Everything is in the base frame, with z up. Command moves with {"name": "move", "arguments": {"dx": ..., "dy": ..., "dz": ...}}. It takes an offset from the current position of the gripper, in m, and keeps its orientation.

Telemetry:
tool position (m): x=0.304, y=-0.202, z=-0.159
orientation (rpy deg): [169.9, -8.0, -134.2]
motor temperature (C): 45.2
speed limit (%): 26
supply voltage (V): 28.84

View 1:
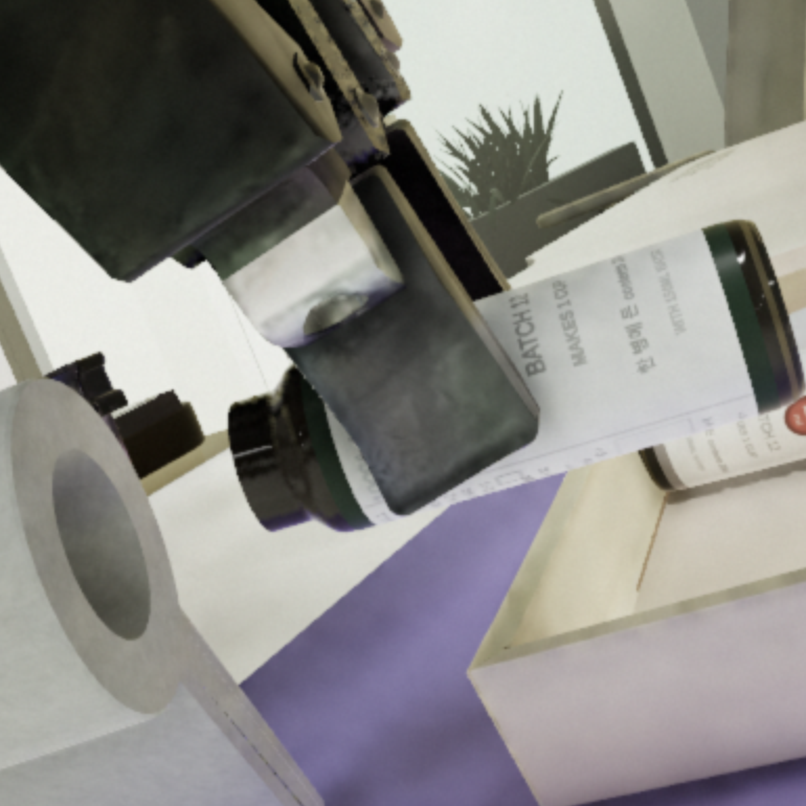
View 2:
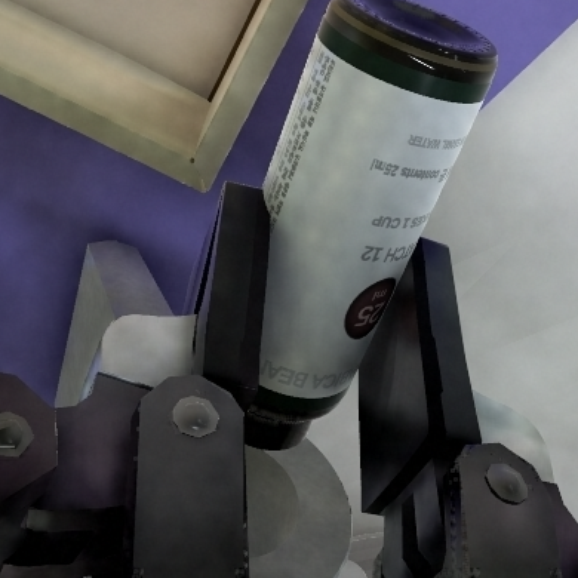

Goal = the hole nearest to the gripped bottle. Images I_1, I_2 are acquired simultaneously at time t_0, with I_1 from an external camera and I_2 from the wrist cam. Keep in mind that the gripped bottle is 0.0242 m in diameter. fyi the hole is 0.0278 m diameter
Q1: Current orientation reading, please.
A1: [169.9, -8.0, -134.2]
